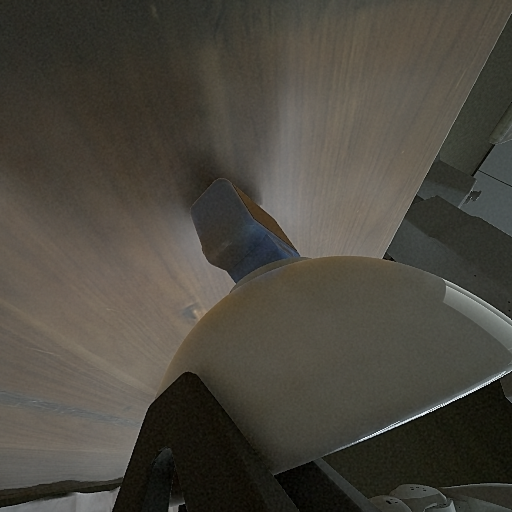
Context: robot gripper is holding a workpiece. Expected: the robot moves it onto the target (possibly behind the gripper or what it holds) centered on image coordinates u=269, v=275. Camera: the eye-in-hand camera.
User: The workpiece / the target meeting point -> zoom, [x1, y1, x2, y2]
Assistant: [160, 200, 440, 480]
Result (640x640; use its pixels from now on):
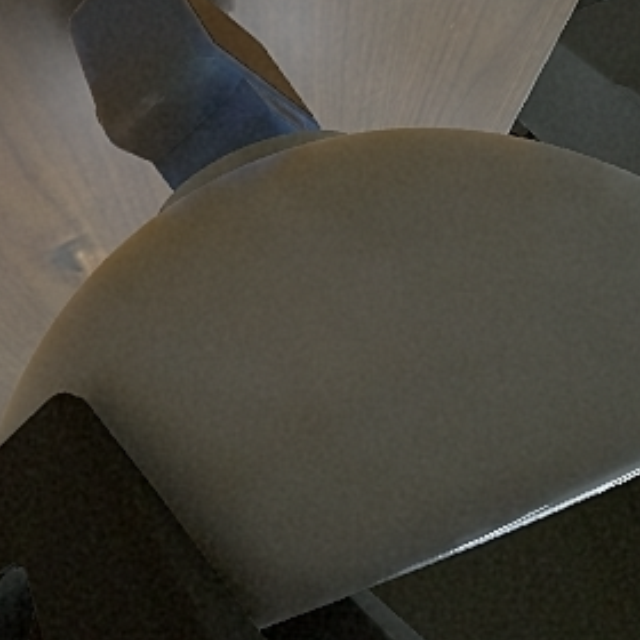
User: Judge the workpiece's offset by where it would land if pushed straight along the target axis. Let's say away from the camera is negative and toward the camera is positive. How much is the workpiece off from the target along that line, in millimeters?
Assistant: -1.8 mm
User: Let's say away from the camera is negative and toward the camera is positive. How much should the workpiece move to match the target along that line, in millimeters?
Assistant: +1.8 mm
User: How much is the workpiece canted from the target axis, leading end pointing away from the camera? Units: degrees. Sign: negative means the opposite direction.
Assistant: -4
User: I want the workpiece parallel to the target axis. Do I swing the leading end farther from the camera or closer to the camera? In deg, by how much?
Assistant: farther, 4 deg
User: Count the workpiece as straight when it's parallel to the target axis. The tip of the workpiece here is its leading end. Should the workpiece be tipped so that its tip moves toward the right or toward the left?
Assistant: Its tip should move toward the left.
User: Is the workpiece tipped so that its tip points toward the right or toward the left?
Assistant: Its tip points toward the right.
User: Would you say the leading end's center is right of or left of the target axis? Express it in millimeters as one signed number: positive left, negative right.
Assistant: 0.6
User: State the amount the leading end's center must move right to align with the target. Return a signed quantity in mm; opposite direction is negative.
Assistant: 0.6
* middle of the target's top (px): (249, 171)
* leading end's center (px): (264, 200)
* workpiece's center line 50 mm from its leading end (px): (355, 419)
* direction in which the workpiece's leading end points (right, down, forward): [-0.31, -0.77, 0.55]
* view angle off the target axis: 58 deg
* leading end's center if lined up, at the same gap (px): (264, 196)
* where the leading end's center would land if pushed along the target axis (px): (249, 175)
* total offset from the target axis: 1.9 mm
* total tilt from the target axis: 8 deg
